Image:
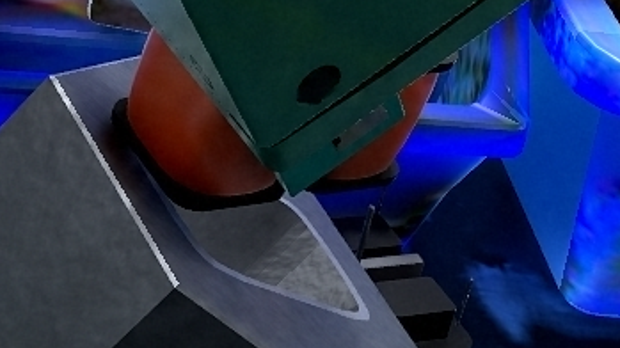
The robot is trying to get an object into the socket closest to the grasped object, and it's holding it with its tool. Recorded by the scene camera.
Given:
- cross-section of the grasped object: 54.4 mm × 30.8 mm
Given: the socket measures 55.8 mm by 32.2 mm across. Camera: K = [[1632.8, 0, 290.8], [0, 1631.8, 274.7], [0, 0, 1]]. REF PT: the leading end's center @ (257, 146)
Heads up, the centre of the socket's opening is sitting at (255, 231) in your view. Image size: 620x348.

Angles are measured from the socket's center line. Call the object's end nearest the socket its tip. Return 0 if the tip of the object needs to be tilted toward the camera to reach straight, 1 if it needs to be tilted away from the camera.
0
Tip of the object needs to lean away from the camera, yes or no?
No
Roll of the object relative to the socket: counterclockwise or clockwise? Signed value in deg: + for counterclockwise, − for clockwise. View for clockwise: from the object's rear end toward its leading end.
1
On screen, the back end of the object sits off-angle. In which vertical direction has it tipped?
Up
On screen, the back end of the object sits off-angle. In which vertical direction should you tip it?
Down
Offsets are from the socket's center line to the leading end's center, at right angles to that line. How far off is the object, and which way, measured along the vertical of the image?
11 mm toward the top
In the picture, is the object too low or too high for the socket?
It's too high in the picture.
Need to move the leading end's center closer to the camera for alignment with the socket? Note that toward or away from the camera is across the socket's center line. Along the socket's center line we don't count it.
no
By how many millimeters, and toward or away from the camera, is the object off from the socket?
2 mm toward the camera.
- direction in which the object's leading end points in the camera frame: [-0.35, 0.72, 0.60]
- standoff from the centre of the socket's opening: 12 mm
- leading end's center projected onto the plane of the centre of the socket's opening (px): (212, 190)
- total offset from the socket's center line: 11 mm
